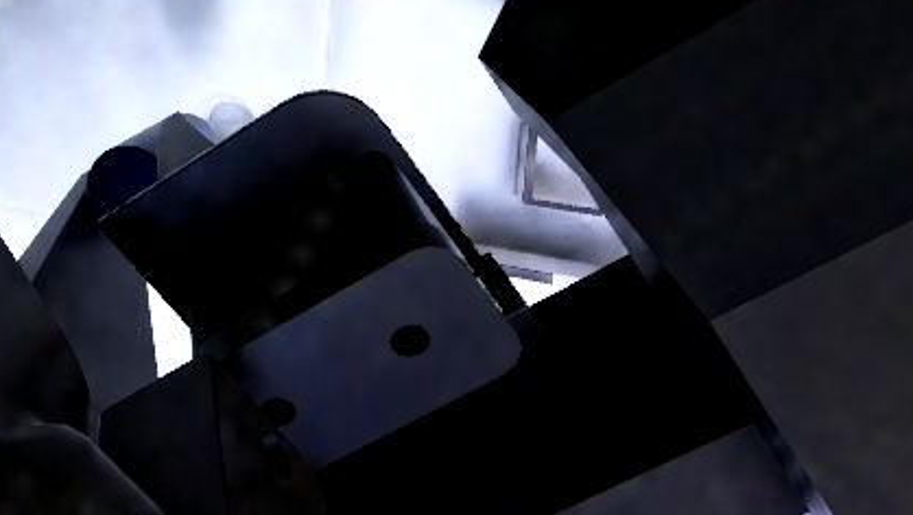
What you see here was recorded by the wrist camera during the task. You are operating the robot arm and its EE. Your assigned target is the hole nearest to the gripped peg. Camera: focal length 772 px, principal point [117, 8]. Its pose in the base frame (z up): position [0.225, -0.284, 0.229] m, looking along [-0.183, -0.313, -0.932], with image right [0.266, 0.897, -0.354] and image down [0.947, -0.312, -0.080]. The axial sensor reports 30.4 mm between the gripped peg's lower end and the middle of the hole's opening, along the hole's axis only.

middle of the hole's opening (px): [225, 129]
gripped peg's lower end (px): [184, 146]
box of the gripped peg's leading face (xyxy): [152, 112, 218, 180]
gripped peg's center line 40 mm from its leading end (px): [140, 180]
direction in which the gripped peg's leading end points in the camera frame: [0.29, 0.01, 0.96]
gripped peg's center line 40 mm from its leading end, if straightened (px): [127, 164]
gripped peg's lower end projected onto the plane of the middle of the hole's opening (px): [215, 136]
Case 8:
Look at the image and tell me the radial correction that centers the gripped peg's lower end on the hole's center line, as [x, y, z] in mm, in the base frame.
[-1.2, 3.4, 0.0]
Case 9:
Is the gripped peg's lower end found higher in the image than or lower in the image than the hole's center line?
lower
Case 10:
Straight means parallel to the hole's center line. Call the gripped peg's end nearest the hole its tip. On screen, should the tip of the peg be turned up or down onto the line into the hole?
down
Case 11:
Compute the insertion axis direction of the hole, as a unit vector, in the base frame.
[0.00, 0.00, -1.00]
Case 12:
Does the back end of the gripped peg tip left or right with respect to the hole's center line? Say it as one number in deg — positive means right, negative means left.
+4
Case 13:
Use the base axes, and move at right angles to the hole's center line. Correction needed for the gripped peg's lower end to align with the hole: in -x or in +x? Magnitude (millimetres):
-x, 1.2 mm
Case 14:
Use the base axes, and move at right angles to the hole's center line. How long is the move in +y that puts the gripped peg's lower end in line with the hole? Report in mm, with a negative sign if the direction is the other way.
+3.4
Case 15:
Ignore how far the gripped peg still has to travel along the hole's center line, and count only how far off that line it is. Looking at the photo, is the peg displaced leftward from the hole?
Yes
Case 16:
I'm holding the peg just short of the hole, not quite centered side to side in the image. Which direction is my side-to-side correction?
Rightward.
